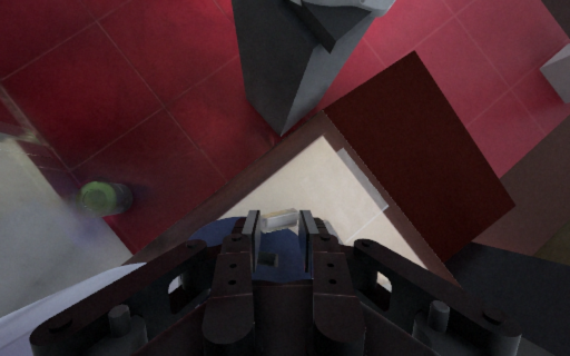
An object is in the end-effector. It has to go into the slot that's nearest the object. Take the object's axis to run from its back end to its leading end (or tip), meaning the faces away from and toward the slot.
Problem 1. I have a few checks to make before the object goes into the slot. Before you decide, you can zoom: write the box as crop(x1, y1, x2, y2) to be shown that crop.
crop(200, 160, 370, 330)
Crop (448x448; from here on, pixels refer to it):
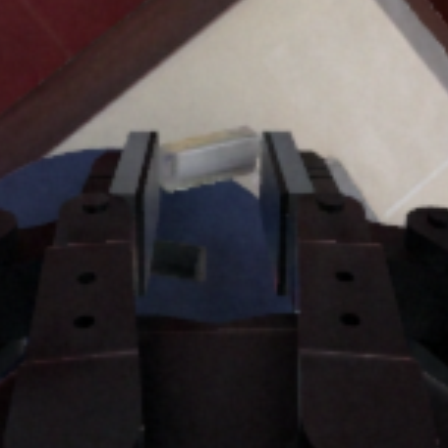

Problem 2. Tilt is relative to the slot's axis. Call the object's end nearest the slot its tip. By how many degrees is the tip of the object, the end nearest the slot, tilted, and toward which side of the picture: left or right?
10.0° to the right

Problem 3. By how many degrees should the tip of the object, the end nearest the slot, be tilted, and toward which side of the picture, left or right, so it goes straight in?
10.0° to the left

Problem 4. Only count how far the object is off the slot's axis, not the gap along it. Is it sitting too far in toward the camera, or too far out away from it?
Too far out away from it

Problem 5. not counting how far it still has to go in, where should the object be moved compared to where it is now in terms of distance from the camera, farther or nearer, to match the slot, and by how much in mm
nearer, 12.1 mm

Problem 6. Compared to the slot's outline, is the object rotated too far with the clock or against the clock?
against

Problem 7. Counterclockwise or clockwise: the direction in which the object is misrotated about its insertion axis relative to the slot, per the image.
counterclockwise

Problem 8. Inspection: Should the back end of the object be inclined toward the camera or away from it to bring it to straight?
The back end should be inclined 4.8° toward the camera.

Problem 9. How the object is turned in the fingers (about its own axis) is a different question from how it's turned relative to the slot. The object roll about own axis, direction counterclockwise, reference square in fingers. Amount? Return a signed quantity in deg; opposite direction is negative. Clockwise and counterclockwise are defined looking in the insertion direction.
+26.5
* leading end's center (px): [207, 179]
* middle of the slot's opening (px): [137, 253]
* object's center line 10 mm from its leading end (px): [208, 144]
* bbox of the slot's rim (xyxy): [68, 228, 200, 279]
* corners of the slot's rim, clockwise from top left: [78, 228], [200, 247], [198, 279], [68, 260]
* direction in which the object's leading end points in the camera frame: [-0.04, 0.93, 0.35]
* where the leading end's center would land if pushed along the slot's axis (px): [194, 231]
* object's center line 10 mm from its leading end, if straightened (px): [215, 147]
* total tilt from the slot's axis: 11.1°
